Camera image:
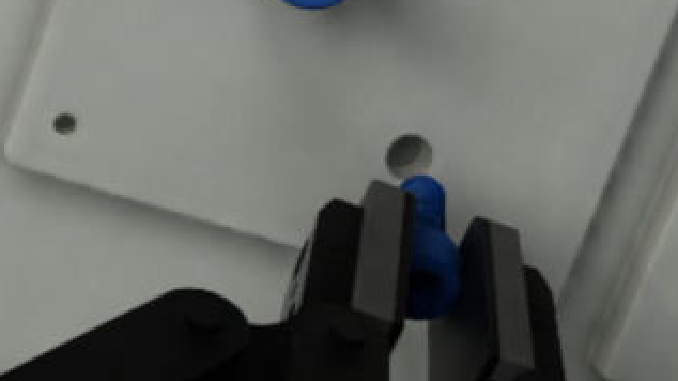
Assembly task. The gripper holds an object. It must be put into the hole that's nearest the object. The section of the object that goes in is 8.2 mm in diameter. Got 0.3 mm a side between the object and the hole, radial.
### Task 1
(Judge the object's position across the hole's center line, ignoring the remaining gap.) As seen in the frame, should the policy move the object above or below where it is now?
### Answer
Above
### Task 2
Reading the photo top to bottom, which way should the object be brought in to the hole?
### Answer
Toward the top
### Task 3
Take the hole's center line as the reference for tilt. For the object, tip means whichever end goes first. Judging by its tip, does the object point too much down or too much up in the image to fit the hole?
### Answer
up
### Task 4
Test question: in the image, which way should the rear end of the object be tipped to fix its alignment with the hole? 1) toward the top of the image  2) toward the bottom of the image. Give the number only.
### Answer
1
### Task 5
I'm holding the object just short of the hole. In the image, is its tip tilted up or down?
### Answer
Up
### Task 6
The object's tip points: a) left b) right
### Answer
b
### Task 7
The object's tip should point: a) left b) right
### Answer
a
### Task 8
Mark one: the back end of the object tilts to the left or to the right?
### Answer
left
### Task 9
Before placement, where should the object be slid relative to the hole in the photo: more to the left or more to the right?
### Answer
It should be slid more to the right.
